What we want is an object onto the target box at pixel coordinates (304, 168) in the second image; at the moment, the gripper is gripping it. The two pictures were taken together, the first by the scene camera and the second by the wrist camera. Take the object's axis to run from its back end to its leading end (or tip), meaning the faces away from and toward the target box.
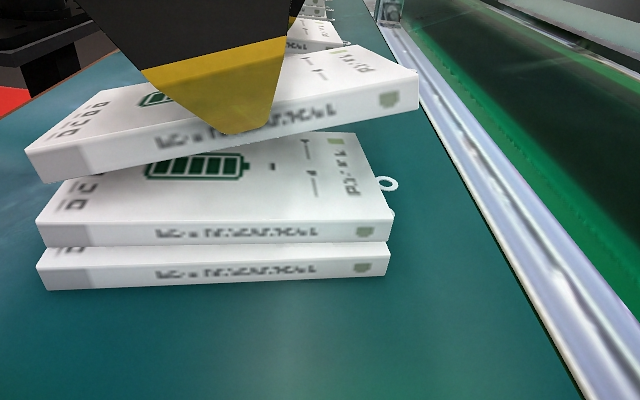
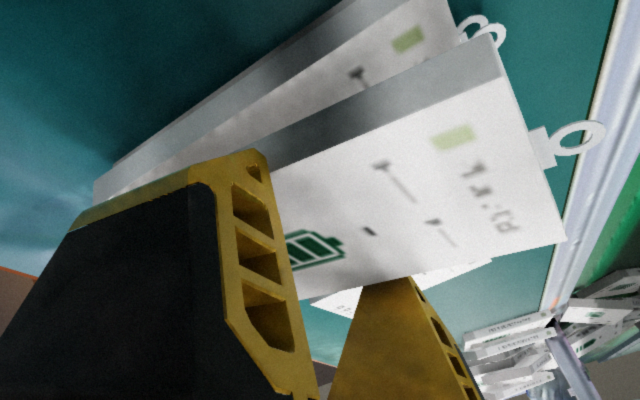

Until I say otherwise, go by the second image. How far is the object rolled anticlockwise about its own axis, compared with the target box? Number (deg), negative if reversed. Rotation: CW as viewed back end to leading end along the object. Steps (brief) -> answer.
Across its leading end, its midline runs from x=184, y=256 to x=531, y=139
Matched to the target box, that would run from x=176, y=252 to x=534, y=147
So it's rolled about 4° anticlockwise
Final answer: +4

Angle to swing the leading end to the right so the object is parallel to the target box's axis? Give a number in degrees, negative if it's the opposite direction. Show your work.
Leading end at x=319, y=210
10 mm back along its center line: x=318, y=237
If it were straight, that would be at x=326, y=236
The difference has a component of 7.7 px to the left
At about 3.13 px/mm, that's 7.7 / 3.13 = 2.5 mm
Its back end leans asin(2.5 / 10) = 14° that way, so its leading end points to the right
Final answer: -14

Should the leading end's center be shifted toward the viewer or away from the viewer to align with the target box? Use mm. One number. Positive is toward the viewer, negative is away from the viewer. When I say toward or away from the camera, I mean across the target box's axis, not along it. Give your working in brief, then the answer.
The second image: leading end at x=319, y=210, target box at x=304, y=168
The first image: leading end at x=239, y=113, target box at x=233, y=165
Let g be the gap along the axis, d the offset away from the second image's camera, and s the offset to the right in the second image
s ≈ 0.8 mm
In the second image it looks 14.6 mm out along the axis: 0.8 g + 0.59 d = 14.6
In the first image it looks 22.7 mm out along the axis: 0.86 g - 0.46 d - 0.23 s = 22.7
Solving: g = 23.1 mm, d = -6.6 mm
Final answer: -6.6
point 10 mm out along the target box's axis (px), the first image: x=232, y=146
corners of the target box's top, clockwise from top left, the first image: x=105, y=124, x=355, y=132, x=395, y=219, x=31, y=221
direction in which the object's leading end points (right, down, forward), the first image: [0.14, 0.85, 0.51]
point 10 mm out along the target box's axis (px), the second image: x=310, y=190
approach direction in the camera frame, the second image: [-0.24, -0.82, 0.53]
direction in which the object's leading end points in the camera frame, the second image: [0.01, -0.85, 0.53]
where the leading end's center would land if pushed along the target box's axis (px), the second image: x=303, y=157
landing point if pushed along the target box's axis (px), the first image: x=241, y=159

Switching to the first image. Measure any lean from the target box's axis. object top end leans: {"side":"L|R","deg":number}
{"side":"L","deg":12}

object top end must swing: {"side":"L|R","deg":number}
{"side":"R","deg":12}
